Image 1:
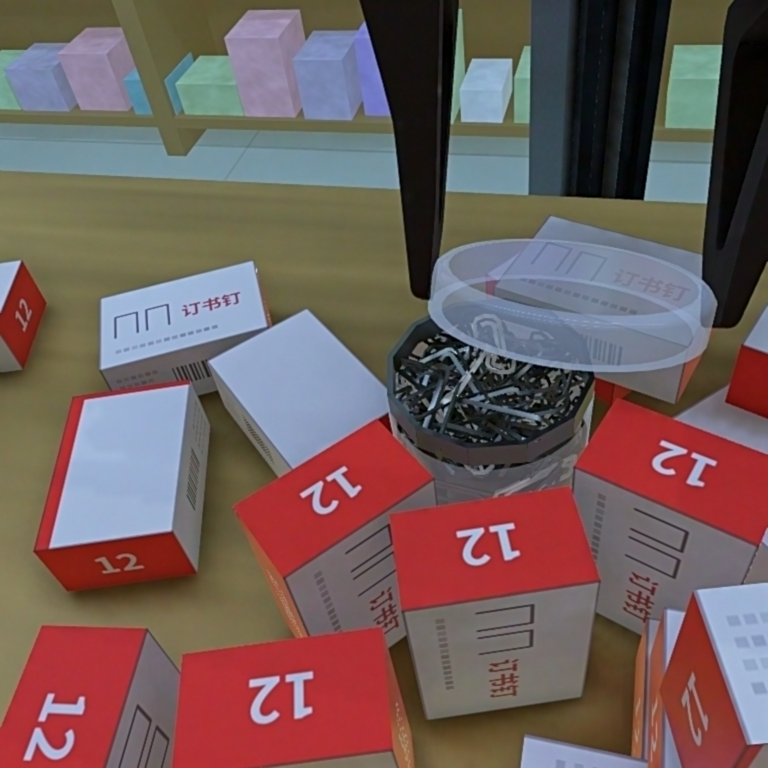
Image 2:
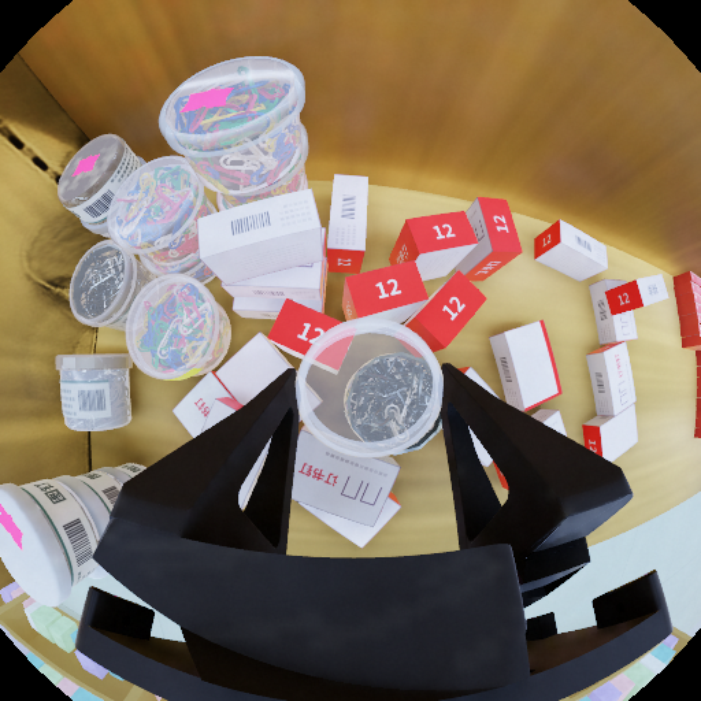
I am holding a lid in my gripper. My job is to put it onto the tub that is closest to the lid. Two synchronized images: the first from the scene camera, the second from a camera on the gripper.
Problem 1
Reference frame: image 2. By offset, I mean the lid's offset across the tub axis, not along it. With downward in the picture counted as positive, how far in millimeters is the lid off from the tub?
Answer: -8 mm

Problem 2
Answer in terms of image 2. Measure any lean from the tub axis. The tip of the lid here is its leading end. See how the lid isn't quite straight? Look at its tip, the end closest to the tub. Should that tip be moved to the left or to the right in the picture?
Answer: Left

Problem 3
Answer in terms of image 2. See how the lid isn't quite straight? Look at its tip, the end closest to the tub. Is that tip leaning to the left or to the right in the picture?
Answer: Right

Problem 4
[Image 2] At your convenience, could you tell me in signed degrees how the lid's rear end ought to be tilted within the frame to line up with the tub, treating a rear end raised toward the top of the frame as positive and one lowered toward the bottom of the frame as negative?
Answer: +23°

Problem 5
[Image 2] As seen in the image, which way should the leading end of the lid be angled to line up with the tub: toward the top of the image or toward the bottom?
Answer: bottom

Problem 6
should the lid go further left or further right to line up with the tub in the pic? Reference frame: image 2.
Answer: further right

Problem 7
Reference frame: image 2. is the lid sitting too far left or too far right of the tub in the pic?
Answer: too far left
